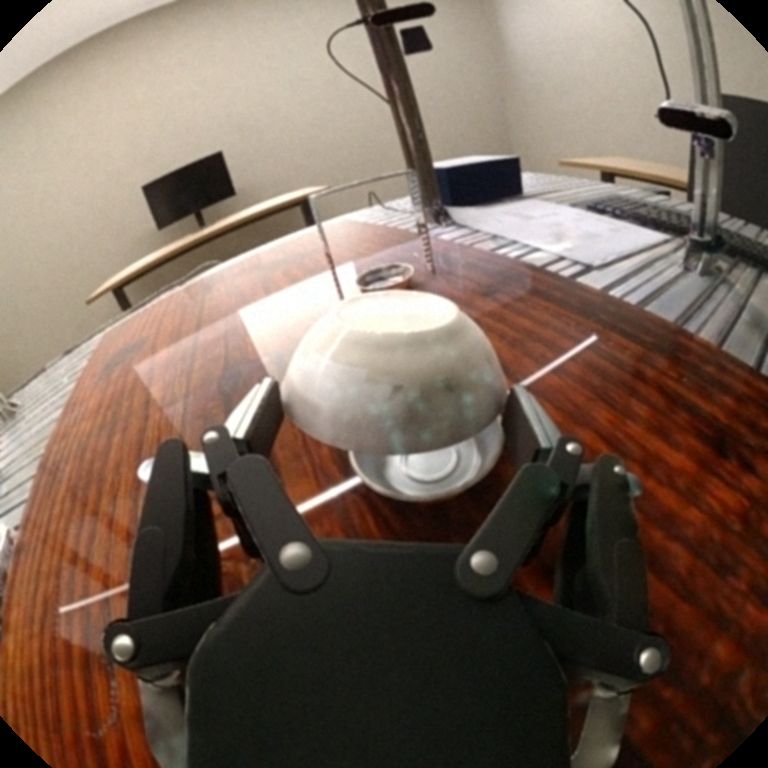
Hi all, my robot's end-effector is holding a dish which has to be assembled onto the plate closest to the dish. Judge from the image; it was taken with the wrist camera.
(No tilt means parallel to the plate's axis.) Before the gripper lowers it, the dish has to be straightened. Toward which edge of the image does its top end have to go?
Left
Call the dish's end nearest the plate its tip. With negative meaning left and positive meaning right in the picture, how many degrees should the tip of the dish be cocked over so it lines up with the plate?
12°
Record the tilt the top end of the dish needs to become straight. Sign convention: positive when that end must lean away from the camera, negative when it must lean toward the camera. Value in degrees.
-6°
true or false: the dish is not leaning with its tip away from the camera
true
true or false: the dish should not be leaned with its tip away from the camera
false
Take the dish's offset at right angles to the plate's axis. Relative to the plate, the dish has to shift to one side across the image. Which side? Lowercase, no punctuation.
right
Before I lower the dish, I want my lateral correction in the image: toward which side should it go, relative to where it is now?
The right.
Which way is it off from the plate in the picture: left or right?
Left
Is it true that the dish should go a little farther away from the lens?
No
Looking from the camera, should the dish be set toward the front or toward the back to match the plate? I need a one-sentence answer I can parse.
It should be set toward the front.
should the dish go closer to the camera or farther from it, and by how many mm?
closer to the camera, 7.8 mm
